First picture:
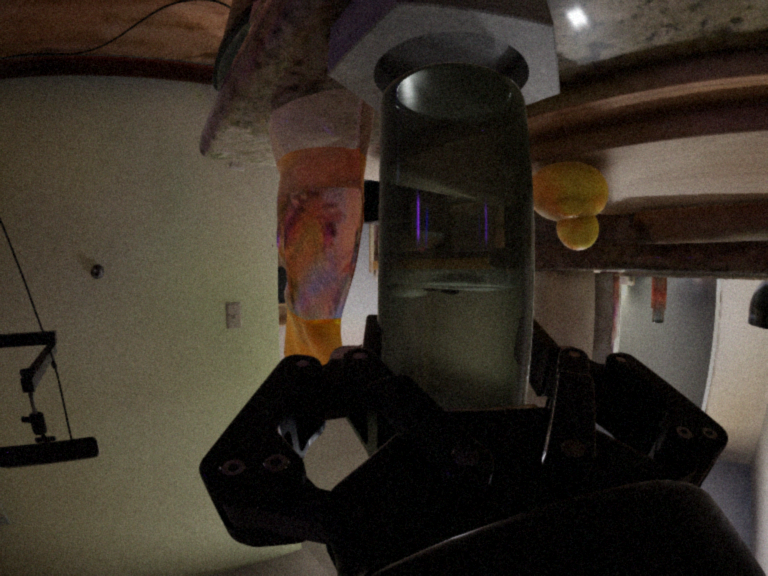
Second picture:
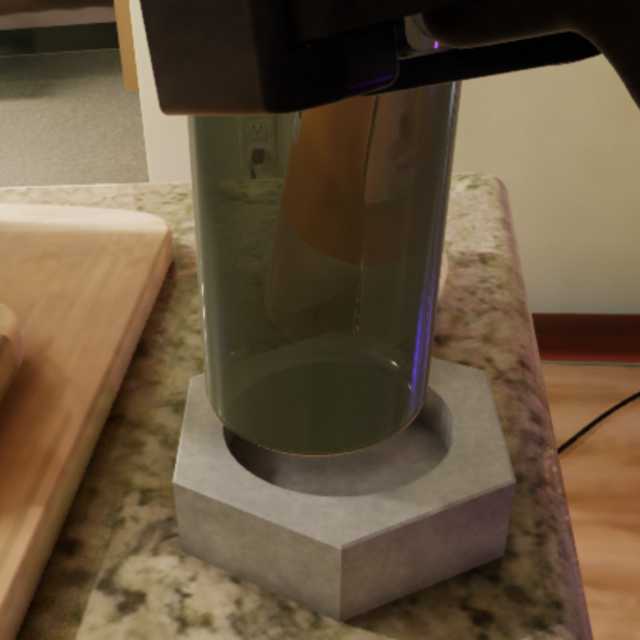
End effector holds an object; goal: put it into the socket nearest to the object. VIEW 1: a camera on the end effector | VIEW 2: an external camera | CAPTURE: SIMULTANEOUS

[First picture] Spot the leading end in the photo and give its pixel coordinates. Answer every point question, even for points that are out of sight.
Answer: [452, 94]

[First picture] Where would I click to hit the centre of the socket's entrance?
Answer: [451, 78]

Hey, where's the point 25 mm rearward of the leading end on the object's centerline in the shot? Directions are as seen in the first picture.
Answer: [454, 140]

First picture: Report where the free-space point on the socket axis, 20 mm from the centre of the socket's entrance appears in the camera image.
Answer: [454, 115]

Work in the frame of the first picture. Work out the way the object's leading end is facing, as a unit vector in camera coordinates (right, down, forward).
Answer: [0.01, -1.00, -0.04]

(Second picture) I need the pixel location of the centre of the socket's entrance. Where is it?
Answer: [336, 422]

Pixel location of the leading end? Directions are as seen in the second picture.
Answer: [313, 400]

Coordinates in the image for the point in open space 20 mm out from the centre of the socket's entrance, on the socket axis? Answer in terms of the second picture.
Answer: [337, 369]

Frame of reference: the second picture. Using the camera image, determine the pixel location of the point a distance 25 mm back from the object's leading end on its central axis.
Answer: [315, 332]

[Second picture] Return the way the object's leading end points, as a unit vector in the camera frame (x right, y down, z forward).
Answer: [0.11, 0.78, 0.62]

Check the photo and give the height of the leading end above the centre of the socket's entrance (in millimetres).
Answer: 3.7

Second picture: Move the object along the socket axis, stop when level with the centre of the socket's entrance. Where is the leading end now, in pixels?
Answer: [313, 409]

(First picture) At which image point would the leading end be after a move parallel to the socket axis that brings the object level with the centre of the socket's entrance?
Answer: [451, 88]

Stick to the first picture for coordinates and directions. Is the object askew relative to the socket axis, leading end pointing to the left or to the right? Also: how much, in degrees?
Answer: 0.7° right

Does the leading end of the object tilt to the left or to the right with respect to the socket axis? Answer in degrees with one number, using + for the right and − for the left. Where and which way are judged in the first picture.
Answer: 0.7

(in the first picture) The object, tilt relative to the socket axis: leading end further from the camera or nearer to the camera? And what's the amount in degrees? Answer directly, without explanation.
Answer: 0.6° further

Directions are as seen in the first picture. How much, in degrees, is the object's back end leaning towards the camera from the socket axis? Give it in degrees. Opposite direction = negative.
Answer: 0.6

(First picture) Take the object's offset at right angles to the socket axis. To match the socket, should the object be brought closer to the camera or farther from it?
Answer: Closer

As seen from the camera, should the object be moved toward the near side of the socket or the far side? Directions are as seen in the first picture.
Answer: near
